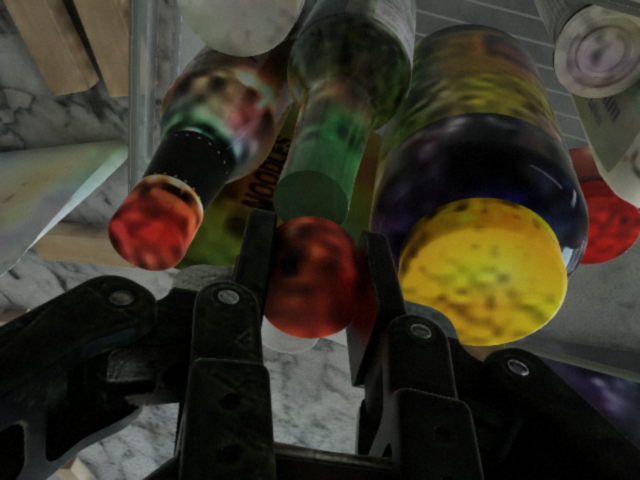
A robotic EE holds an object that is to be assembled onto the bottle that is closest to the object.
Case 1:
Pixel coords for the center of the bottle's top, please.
x=310, y=204
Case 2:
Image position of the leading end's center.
x=310, y=257
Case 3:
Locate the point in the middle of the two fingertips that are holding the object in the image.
x=310, y=251
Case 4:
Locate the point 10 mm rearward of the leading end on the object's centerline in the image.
x=310, y=279
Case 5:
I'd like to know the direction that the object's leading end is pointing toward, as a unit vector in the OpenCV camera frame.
[0.00, -0.54, 0.84]
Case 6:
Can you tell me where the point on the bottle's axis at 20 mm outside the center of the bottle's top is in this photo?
x=297, y=249
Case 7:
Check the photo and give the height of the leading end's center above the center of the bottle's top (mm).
15 mm
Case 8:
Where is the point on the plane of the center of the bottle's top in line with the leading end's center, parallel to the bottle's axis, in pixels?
x=319, y=223
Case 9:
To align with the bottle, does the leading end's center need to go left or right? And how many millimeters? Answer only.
left, 4 mm
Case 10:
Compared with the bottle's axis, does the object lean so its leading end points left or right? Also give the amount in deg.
left, 7 degrees
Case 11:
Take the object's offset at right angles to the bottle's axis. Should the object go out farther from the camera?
No
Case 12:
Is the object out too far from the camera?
Yes
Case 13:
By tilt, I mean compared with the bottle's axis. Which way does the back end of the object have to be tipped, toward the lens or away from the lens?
Away from the lens
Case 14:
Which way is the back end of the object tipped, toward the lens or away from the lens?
Toward the lens
